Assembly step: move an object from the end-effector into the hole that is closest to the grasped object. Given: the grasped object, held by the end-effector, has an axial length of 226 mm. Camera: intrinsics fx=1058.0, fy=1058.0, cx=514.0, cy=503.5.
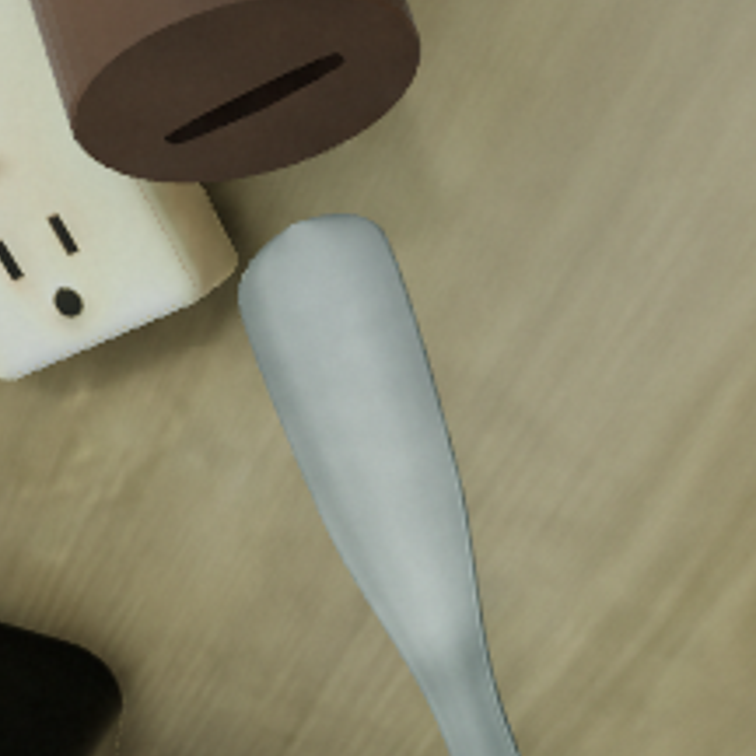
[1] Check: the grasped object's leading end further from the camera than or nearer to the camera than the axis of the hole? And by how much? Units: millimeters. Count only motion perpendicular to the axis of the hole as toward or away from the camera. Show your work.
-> Leading end at (296, 225), hole at (254, 101)
Gap along the axis ≈ 15.4 mm
Pushed straight in, it lands at (259, 115)
Its miss has a component of 15.2 px further from the camera
Scale that way ≈ 3.72 px/mm
Offset = 15.2 / 3.72 = 4.1 mm
=> Further, 4.1 mm
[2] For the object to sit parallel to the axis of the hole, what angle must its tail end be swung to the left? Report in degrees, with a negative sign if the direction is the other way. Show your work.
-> Leading end at (296, 225)
50 mm back along its center line: (424, 587)
If it were straight, that would be at (418, 590)
The difference has a component of 6.1 px to the right
At about 7.93 px/mm, that's 6.1 / 7.93 = 0.8 mm
Its tail end leans asin(0.8 / 50) = 1° that way, so its leading end points to the left
=> 1
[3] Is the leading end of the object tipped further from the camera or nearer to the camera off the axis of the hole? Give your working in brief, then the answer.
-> If it were straight, the object would be seen about 70° from end-on
It's seen about 68° from end-on
Its tail end leans 70 - 68 = 2° nearer to the camera, so its leading end points further from the camera
=> Further
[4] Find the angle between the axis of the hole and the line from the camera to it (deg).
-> 64°
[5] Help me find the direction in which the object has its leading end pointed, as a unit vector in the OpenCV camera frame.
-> [-0.34, -0.94, 0.08]
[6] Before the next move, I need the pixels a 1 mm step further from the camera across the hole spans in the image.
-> 3.8
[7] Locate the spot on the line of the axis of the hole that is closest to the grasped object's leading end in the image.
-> (292, 214)
